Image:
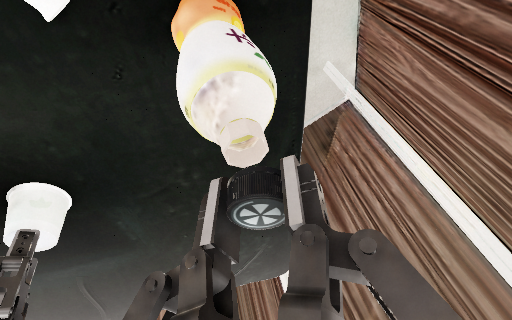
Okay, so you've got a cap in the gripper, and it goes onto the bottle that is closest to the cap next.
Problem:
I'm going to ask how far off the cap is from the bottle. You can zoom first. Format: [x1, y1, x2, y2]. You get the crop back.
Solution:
[170, 90, 320, 240]
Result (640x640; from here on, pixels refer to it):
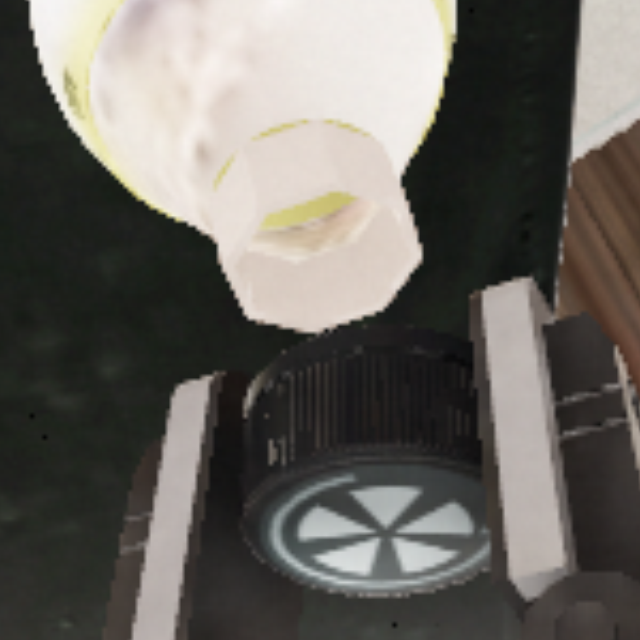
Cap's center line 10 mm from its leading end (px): (384, 484)

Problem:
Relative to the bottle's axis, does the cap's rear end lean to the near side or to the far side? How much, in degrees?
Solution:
0.5 degrees to the far side

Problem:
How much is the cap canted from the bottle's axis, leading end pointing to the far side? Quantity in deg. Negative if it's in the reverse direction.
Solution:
-0.5
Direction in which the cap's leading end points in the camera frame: [-0.02, -0.75, 0.66]
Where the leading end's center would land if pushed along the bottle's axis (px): (340, 287)
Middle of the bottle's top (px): (324, 262)

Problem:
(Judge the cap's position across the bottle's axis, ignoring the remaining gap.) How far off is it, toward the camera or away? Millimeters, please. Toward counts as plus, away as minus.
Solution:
-5.2 mm

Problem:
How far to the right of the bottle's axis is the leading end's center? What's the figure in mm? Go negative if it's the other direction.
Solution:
1.0

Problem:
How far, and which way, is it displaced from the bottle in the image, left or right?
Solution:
1.0 mm right
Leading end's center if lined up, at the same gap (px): (364, 387)
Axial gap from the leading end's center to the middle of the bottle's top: 20.9 mm
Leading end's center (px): (381, 410)

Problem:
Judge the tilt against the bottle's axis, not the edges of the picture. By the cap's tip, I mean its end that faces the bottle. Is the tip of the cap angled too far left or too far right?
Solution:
Too far right

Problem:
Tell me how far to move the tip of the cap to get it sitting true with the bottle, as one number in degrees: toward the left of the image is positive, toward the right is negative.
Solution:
13.0°
